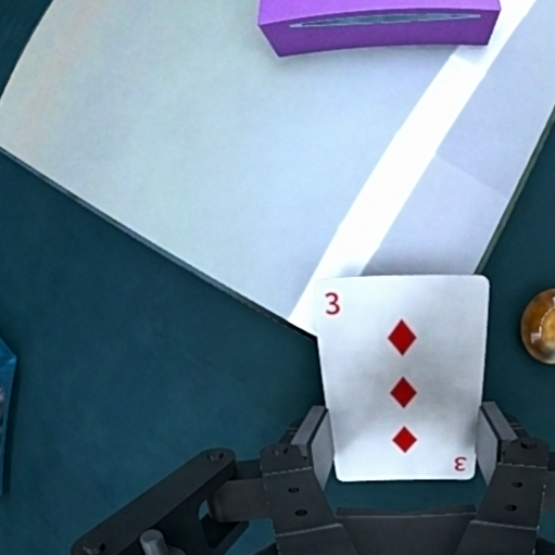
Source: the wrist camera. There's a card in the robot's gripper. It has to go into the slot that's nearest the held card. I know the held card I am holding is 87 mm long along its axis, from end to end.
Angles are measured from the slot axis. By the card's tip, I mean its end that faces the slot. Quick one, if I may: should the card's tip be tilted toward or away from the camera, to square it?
Away

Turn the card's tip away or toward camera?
away

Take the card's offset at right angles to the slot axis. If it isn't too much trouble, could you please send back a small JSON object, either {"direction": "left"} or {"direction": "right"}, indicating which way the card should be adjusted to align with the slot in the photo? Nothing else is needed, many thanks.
{"direction": "left"}

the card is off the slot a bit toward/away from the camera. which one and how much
away, 1 mm
